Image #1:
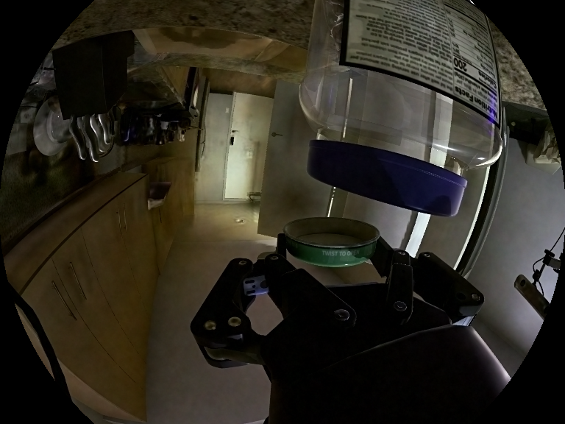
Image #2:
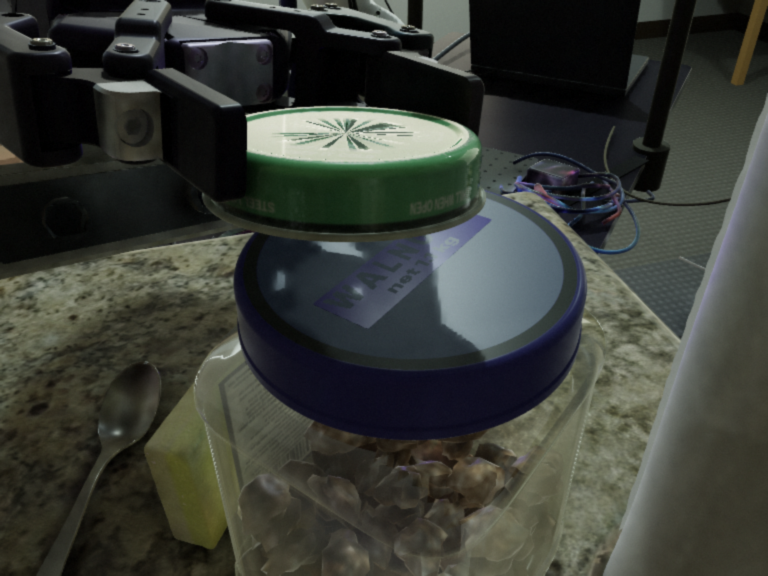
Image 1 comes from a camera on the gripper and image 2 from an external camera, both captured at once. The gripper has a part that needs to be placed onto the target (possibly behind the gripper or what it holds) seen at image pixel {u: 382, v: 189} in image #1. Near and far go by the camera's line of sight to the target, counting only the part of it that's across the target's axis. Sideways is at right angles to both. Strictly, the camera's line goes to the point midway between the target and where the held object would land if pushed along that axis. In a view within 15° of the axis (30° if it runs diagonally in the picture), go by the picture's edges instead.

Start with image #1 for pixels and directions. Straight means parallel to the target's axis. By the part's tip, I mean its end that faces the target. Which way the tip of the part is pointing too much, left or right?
It points too much to the left.
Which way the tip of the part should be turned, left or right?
It should be turned to the right.
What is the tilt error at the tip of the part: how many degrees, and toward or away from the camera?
3° away from the camera
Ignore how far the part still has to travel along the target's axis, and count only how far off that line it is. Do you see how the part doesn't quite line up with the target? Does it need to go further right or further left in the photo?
It needs to go further right.
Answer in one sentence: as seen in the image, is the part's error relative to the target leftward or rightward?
Its error is leftward.
